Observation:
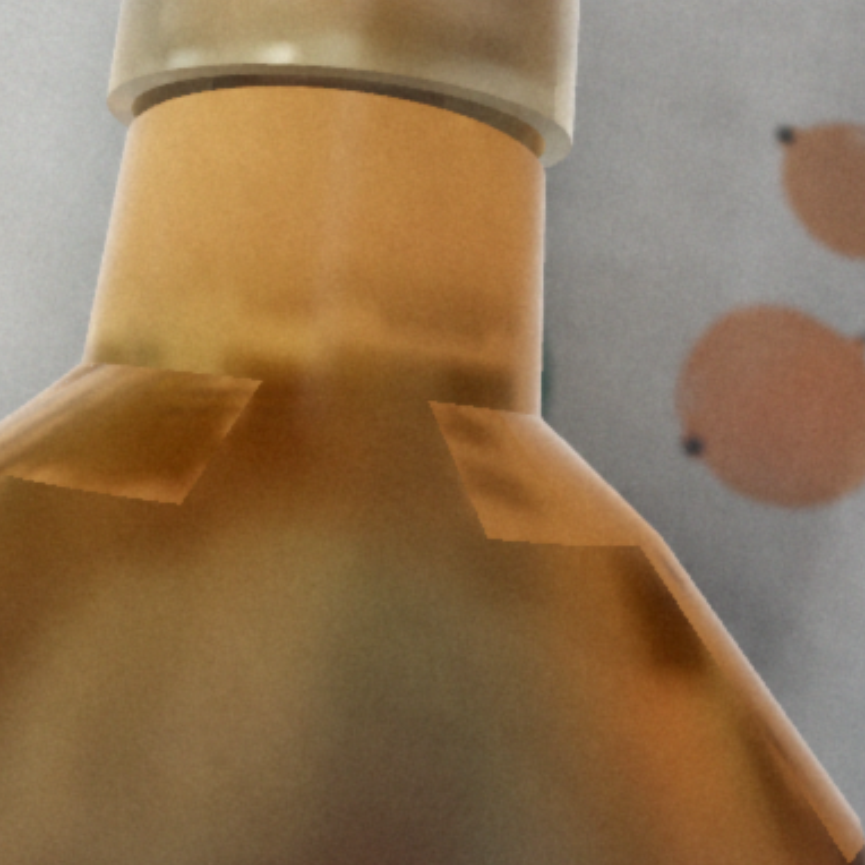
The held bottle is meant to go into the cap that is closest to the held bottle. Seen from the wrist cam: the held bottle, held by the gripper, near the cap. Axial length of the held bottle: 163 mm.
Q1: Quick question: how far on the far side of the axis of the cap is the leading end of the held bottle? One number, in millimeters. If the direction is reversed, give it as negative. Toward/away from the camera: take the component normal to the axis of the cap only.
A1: -1.9
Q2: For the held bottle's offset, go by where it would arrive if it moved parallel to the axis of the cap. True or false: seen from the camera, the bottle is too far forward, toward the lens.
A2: True
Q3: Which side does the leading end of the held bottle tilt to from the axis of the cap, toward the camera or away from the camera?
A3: Away
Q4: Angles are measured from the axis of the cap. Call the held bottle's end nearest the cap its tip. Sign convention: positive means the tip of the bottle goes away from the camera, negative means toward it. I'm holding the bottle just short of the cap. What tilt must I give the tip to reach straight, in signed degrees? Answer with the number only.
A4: -8
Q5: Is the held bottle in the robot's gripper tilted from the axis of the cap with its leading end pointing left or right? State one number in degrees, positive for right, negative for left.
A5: +1
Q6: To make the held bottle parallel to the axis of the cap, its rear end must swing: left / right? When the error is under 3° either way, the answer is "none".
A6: none
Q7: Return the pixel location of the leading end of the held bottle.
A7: (331, 176)
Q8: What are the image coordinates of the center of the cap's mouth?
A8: (335, 140)
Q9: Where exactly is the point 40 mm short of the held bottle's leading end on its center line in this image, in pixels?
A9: (273, 710)
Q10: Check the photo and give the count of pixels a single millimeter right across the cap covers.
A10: 11.1
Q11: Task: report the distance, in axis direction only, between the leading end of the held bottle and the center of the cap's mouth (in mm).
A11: 3.6 mm
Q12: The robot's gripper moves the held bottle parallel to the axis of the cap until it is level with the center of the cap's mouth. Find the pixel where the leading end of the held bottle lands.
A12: (335, 135)
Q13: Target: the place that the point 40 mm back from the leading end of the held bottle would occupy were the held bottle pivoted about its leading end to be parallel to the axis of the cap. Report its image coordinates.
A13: (282, 674)
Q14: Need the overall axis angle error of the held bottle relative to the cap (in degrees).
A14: 8°
